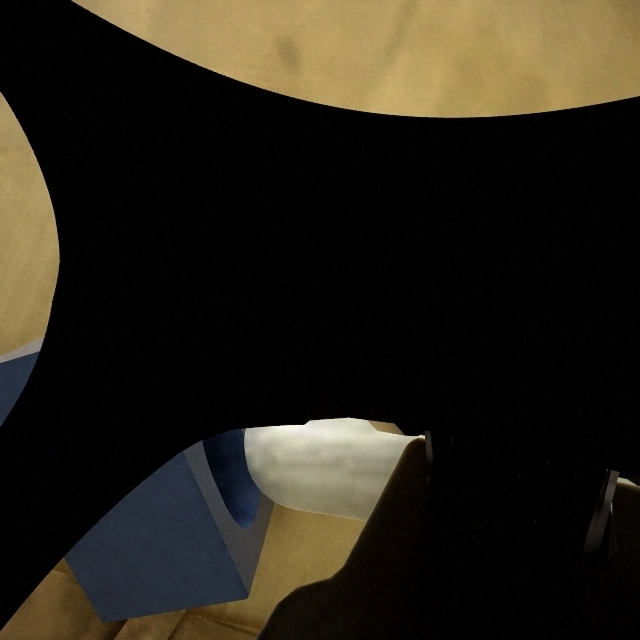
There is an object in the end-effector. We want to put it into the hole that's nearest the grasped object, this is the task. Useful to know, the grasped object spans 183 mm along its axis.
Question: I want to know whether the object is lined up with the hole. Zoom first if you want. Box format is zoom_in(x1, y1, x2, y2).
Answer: zoom_in(130, 330, 390, 590)
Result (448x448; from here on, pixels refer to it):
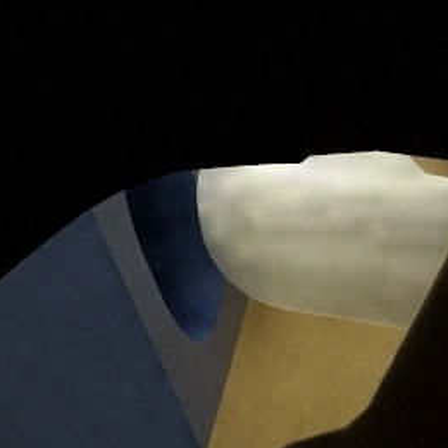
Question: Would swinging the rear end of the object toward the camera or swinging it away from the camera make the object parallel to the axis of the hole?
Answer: Away
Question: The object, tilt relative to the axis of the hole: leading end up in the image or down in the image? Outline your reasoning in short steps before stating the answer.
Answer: Leading end at (203, 196)
30 mm back along its center line: (409, 220)
If it were straight, that would be at (403, 149)
The difference has a component of 70.3 px down in the image
At about 7.7 px/mm, that's 70.3 / 7.7 = 9.1 mm
Its rear end leans asin(9.1 / 30) = 18° that way, so its leading end points up in the image
=> Up
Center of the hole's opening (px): (176, 224)
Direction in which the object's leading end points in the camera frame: [-0.96, -0.03, 0.27]
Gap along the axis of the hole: 4.6 mm
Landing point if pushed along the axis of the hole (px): (174, 203)
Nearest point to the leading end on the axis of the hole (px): (205, 218)
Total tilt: 18°
